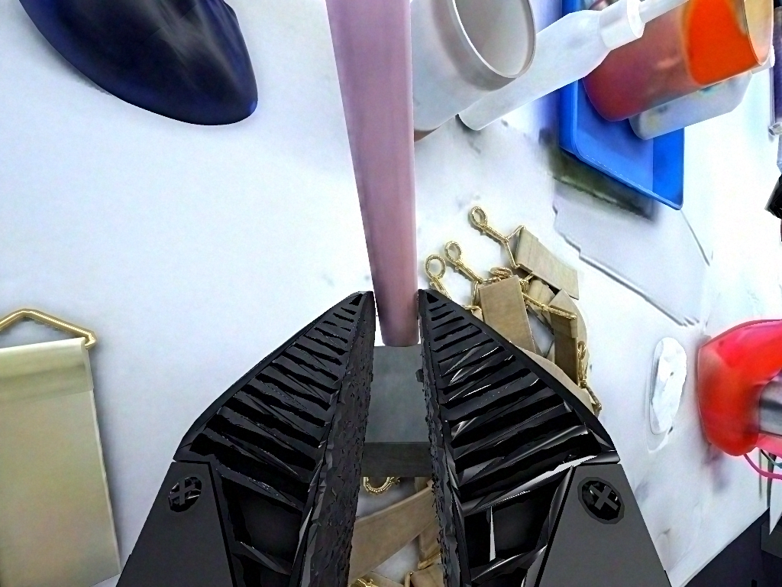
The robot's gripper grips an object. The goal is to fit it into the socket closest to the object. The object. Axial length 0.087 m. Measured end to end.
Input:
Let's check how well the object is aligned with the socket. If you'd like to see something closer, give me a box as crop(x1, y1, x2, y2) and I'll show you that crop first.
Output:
crop(280, 210, 510, 440)
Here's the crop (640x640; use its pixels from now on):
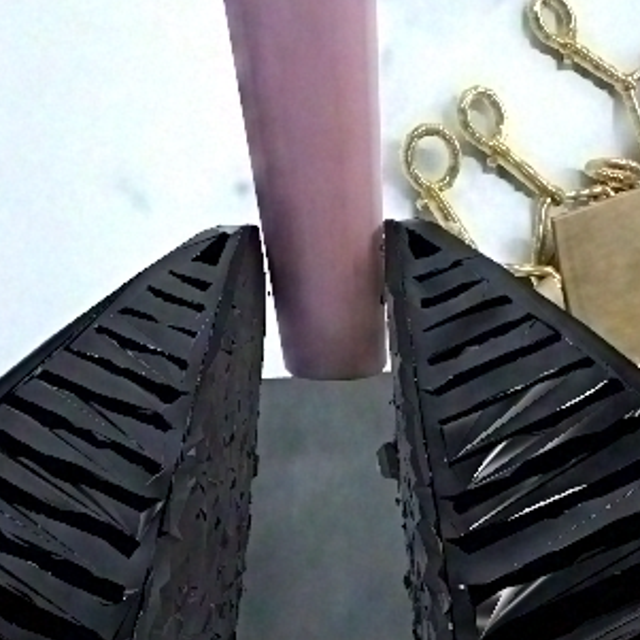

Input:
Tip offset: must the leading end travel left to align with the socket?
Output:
No

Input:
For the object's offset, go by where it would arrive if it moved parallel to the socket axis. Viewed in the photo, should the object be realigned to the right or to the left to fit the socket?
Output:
Right

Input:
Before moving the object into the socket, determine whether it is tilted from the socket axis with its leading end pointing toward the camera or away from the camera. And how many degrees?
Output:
Toward, 1°

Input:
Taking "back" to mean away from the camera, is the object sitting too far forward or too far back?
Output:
too far forward

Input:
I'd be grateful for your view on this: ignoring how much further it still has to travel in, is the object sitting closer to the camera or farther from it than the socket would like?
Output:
closer

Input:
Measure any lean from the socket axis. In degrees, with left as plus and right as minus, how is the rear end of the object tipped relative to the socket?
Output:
-5°

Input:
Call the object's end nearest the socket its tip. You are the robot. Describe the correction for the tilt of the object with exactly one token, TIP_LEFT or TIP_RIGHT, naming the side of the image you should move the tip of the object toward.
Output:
TIP_RIGHT
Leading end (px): (336, 367)
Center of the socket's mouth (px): (420, 458)
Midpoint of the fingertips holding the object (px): (322, 243)
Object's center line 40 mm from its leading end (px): (310, 98)
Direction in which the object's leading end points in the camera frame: [0.08, 0.69, 0.72]
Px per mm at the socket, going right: 7.1
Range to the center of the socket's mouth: 13.4 cm
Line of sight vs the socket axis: 28°
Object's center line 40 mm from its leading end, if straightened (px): (268, 109)
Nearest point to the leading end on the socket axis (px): (402, 345)
